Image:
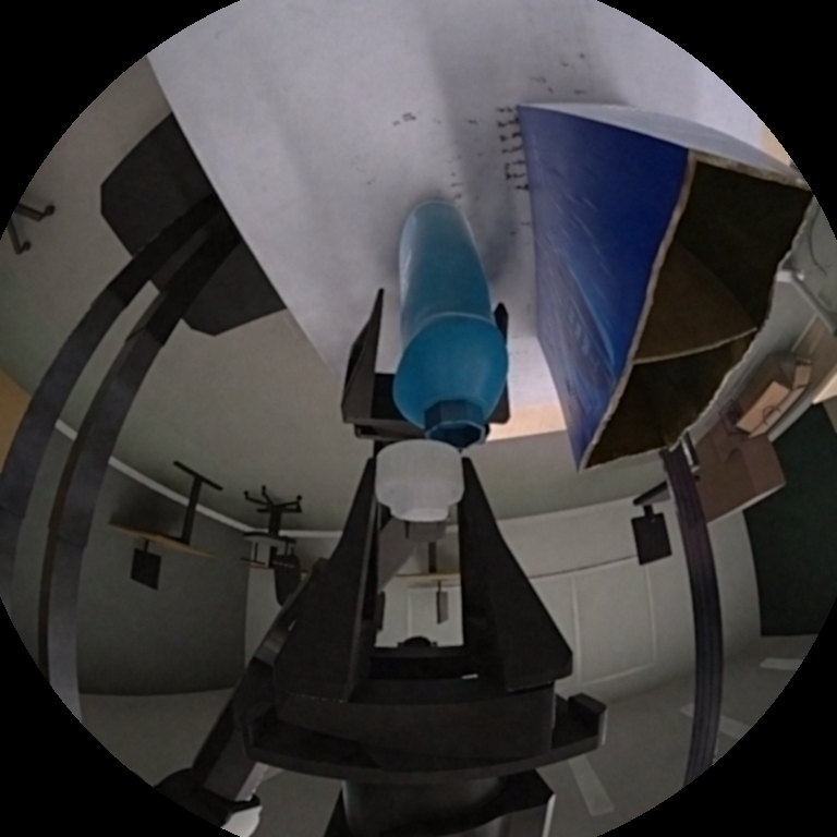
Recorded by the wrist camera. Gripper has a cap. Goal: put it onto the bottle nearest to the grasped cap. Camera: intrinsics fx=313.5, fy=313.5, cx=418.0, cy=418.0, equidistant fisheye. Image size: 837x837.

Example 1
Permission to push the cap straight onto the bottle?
Not yet. Move the cap 15 mm right and 8 mm farther from the camera. Then push it straight on.
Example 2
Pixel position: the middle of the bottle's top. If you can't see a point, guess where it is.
(455, 436)
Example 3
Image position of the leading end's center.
(419, 461)
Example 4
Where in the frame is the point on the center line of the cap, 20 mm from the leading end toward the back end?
(419, 512)
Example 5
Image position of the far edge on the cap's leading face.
(422, 477)
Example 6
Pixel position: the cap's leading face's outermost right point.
(461, 458)
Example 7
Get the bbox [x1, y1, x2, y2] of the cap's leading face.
[376, 440, 461, 477]
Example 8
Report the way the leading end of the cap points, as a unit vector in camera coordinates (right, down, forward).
[-0.01, -0.83, 0.56]
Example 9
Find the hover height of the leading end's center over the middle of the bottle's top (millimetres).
14 mm
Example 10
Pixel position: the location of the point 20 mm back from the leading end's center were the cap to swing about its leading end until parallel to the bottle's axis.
(420, 512)
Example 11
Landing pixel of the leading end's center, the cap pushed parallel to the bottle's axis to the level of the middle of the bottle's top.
(418, 429)
